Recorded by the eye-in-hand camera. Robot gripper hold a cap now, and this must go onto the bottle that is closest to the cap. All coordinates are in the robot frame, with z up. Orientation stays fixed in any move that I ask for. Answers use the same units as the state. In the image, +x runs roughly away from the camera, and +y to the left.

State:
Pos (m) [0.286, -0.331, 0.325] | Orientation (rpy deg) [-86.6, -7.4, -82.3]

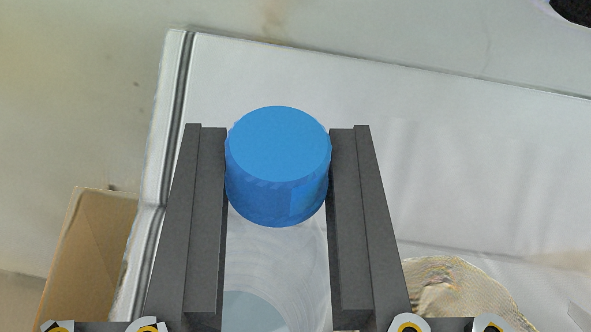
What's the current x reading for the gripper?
0.286
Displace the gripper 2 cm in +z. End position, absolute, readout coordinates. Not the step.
[0.286, -0.331, 0.345]
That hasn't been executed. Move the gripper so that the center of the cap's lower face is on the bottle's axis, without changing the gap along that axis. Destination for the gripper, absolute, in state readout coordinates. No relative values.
[0.288, -0.333, 0.325]
